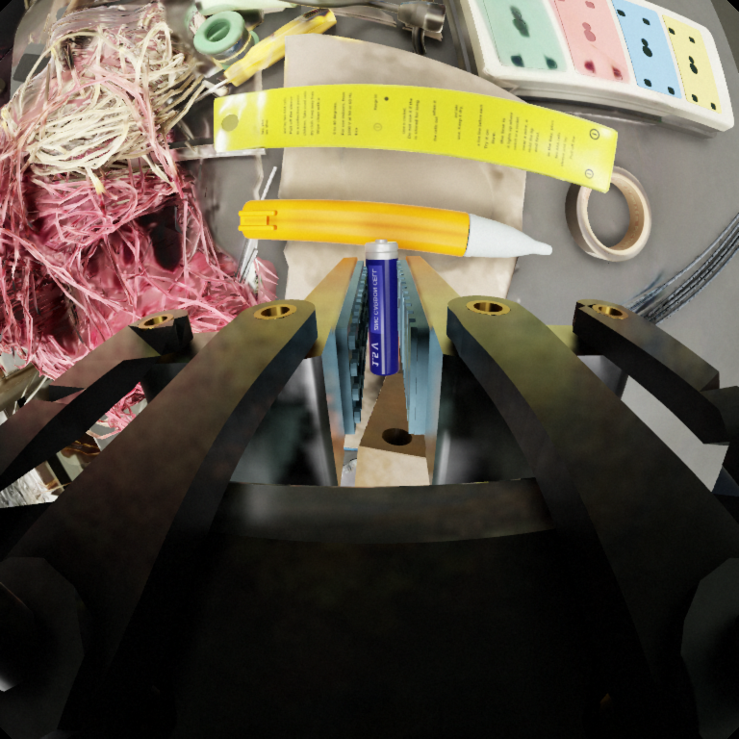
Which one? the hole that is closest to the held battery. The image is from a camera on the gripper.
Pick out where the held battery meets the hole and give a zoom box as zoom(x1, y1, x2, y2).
zoom(230, 220, 530, 520)
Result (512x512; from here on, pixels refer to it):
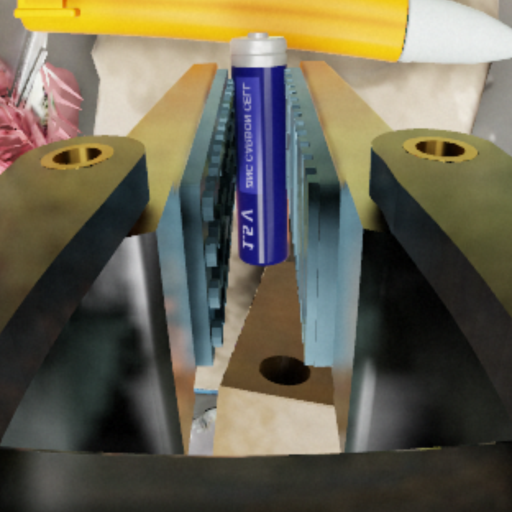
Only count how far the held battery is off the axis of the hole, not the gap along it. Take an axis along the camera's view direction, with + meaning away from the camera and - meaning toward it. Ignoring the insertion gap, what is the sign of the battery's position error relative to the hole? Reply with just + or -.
-
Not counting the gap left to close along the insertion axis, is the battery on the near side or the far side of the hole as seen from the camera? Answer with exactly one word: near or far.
near
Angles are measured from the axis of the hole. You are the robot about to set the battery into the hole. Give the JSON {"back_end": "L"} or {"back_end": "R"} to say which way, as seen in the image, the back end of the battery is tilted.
{"back_end": "L"}
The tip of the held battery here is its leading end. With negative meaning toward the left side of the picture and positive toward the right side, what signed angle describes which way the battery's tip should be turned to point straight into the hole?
-7.0°
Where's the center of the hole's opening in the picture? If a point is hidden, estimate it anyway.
(284, 370)
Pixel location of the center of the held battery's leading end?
(263, 256)
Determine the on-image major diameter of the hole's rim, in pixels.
52
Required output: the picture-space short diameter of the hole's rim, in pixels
29
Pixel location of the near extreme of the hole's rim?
(283, 385)
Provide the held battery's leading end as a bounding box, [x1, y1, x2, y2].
[238, 246, 288, 267]
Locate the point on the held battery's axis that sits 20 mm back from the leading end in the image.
(261, 160)
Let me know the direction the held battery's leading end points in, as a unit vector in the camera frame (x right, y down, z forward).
[0.04, 0.92, 0.40]
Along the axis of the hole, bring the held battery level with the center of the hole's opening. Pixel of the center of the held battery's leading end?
(248, 386)
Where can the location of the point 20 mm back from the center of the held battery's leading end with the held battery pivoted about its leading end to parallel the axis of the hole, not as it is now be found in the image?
(274, 161)
